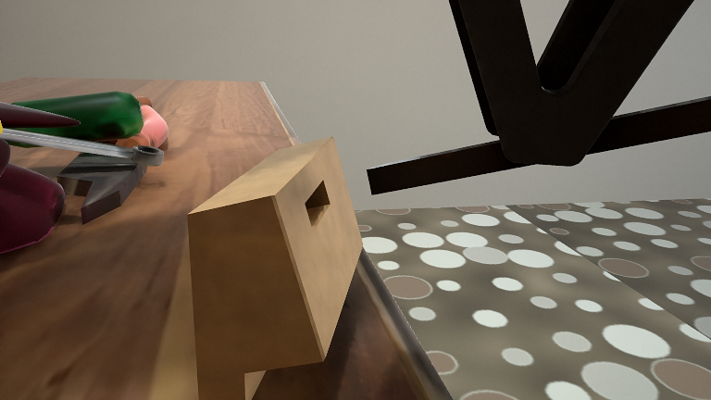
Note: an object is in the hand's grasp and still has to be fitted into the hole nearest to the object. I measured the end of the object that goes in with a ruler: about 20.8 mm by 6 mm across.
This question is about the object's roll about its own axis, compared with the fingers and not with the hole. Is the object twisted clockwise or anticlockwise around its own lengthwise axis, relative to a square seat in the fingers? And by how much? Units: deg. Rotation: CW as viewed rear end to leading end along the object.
13.2° clockwise
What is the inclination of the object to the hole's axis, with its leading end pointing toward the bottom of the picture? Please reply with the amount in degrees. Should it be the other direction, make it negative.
-1.3
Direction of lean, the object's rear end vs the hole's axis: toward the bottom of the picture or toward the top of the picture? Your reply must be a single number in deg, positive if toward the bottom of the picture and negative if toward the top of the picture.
1.3
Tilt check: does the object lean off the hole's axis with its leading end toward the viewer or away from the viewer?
away
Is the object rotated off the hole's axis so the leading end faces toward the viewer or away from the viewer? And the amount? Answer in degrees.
5.5° away
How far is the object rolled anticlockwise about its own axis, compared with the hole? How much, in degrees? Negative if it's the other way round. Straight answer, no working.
-10.4
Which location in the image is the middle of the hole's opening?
[318, 203]
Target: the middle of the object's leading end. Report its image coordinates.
[379, 178]
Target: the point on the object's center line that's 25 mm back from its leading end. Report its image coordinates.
[482, 157]
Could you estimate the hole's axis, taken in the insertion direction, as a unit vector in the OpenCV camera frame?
[-0.96, 0.21, 0.20]
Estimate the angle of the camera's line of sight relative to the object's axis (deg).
75.9
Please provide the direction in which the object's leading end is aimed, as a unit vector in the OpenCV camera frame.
[-0.94, 0.18, 0.30]
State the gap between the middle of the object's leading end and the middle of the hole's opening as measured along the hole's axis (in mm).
16.9
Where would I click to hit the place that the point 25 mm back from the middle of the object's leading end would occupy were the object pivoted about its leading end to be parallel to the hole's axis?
[481, 155]
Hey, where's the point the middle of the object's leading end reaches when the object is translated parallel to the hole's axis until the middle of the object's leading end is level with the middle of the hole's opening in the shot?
[314, 192]
